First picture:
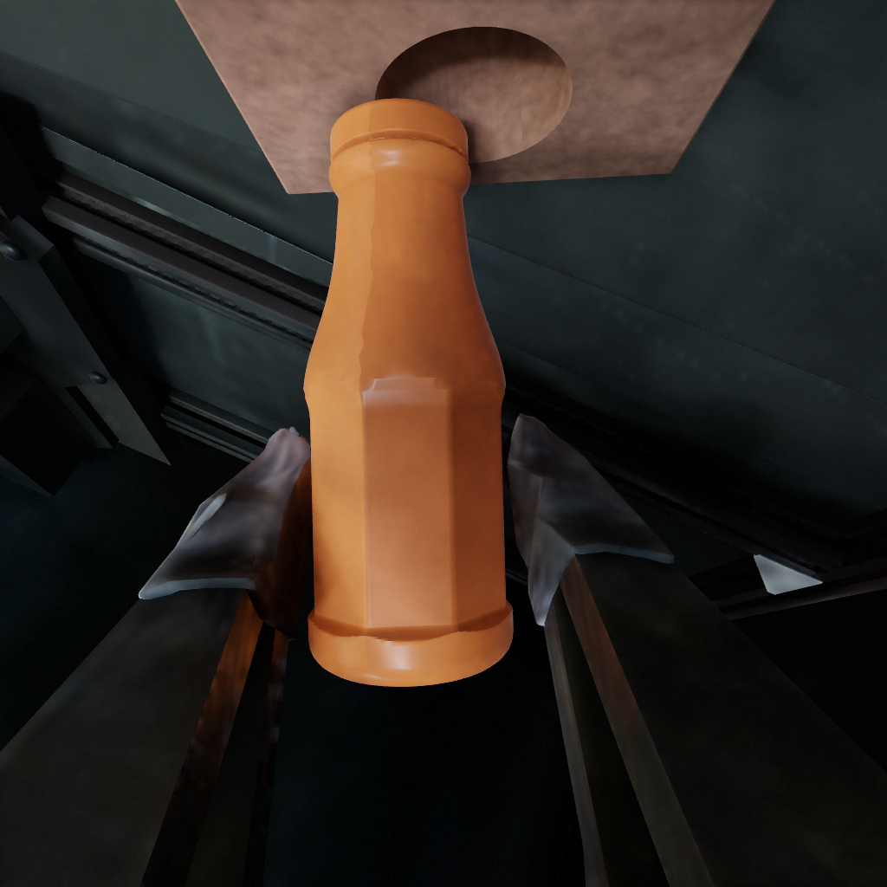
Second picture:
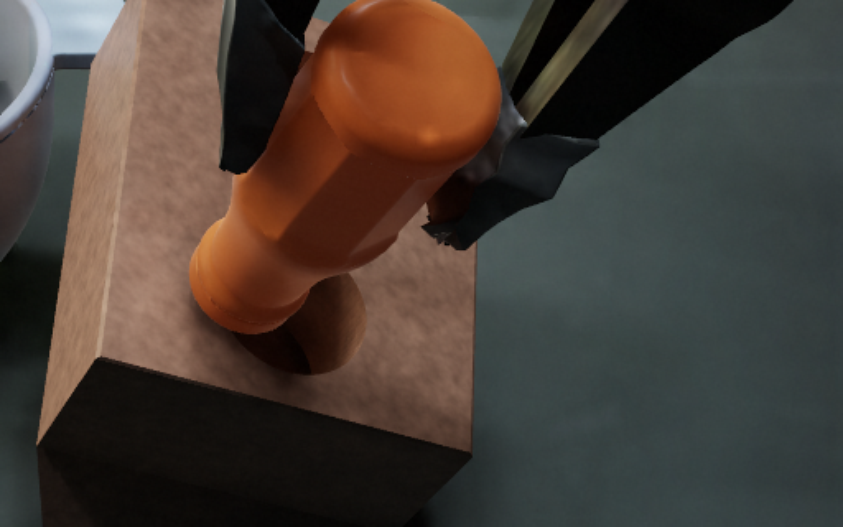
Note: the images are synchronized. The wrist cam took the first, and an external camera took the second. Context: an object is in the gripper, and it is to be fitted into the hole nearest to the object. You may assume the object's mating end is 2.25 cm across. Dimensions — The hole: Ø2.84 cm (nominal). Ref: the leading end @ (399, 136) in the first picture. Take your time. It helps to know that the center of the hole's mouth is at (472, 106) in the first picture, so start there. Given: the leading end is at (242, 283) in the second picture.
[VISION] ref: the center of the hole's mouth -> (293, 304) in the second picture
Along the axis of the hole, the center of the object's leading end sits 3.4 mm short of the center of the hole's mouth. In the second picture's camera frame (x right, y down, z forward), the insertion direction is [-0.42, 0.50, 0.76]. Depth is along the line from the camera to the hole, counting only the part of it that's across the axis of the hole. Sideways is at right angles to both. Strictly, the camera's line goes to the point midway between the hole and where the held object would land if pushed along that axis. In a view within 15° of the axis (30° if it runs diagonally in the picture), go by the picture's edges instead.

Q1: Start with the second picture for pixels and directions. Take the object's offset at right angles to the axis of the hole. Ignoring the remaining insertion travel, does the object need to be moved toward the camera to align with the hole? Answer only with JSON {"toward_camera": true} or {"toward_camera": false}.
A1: {"toward_camera": false}

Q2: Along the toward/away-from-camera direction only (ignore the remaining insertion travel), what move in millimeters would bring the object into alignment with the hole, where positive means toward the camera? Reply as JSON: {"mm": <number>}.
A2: {"mm": -6}

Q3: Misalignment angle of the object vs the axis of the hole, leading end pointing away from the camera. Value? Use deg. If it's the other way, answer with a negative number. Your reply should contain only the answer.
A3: +5

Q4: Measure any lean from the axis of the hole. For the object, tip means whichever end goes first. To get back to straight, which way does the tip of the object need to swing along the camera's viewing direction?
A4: Toward the camera

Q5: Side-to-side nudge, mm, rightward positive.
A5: 9 mm

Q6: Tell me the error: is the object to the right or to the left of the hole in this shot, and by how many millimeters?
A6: To the left, 9 millimeters
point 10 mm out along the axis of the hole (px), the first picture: (475, 171)
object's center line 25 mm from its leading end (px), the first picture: (403, 305)
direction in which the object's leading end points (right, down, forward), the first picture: [-0.03, -1.00, 0.01]
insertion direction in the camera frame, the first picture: [-0.03, -0.99, 0.11]
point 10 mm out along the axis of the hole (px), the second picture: (315, 276)
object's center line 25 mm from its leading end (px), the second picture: (294, 220)
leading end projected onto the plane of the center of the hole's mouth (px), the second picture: (235, 292)
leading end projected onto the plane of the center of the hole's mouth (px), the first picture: (398, 115)
